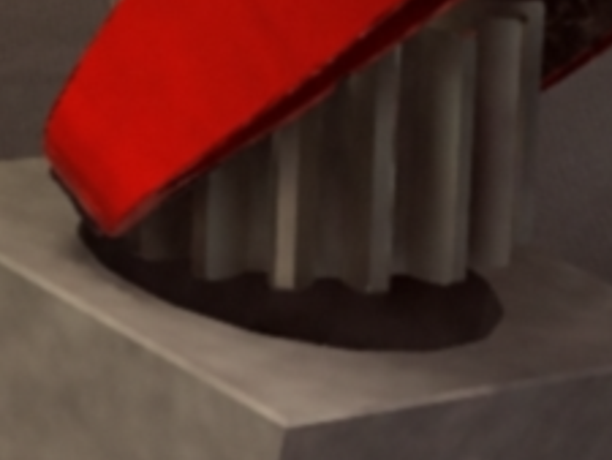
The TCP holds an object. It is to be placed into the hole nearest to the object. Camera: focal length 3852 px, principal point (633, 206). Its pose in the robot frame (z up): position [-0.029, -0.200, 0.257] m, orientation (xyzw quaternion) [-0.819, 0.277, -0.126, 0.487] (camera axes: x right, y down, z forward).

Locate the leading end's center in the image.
(320, 229)
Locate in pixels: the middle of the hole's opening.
(292, 266)
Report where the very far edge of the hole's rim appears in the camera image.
(307, 201)
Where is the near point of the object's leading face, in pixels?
(305, 294)
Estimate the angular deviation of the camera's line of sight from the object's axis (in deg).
73
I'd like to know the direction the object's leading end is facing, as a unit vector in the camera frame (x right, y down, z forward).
[-0.06, 0.96, 0.28]
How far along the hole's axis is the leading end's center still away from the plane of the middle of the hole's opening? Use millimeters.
4.2 mm
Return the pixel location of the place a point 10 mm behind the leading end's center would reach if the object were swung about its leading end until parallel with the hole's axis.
(341, 136)
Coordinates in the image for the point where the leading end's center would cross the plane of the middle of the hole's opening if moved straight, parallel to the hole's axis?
(311, 268)
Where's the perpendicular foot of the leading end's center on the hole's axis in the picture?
(301, 227)
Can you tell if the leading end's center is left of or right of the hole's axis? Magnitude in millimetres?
1.9 mm right
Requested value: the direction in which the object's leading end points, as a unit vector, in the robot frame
[-0.23, -0.12, -0.97]
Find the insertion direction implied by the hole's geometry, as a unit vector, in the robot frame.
[-0.37, 0.00, -0.93]
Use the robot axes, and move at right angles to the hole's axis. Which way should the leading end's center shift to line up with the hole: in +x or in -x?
-x
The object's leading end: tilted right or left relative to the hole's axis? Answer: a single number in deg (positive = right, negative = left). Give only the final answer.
10
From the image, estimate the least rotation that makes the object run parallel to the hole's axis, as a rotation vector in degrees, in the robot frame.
[6, 8, -2]
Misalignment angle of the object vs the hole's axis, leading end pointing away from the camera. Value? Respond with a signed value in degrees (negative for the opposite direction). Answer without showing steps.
-1
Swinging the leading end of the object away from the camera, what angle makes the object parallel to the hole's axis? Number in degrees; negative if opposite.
1
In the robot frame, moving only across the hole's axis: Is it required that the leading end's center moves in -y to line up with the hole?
No
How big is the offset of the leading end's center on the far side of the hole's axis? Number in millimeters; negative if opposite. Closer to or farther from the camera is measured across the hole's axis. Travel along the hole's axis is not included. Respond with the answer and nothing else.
0.5
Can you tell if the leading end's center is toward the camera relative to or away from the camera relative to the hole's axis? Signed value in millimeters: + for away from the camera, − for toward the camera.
0.5
